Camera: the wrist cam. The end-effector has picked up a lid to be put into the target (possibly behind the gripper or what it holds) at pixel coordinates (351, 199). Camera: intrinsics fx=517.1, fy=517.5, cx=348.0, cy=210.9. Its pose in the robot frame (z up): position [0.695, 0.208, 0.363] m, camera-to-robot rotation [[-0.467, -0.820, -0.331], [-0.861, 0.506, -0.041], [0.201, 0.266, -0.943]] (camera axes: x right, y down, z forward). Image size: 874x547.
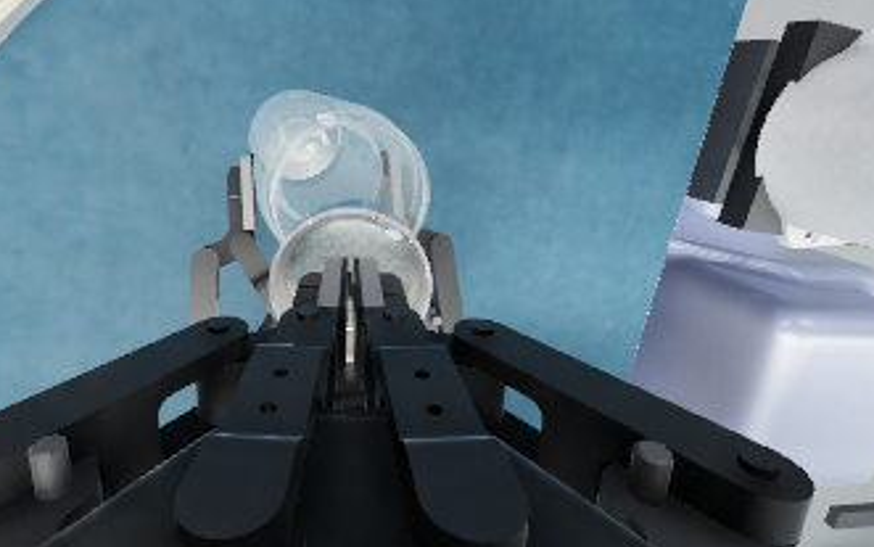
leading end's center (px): [350, 263]
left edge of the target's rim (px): [277, 202]
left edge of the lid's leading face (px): [283, 263]
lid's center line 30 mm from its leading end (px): [350, 299]
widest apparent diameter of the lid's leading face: 135 px
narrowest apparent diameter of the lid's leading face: 127 px
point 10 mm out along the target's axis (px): [357, 206]
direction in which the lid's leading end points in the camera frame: [0.01, -0.25, 0.97]

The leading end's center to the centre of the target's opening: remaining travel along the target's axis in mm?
Can't tell exactly at this size: about 11 to 31 mm. A closer look would help.
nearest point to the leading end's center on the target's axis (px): [360, 209]

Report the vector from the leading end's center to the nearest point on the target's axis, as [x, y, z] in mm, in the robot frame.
[15.5, -12.3, 0.0]

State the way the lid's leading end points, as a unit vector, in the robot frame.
[-0.12, -0.17, -0.98]

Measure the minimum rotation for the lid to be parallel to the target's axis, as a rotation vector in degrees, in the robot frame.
[10, -7, 0]

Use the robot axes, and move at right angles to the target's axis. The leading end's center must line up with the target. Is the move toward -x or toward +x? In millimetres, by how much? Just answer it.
+x, 15 mm

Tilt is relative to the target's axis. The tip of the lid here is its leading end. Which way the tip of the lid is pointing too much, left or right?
It points too much to the right.

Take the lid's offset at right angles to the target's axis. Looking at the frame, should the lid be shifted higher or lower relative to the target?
Higher

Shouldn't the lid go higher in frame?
Yes

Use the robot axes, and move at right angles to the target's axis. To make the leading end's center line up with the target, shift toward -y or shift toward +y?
-y
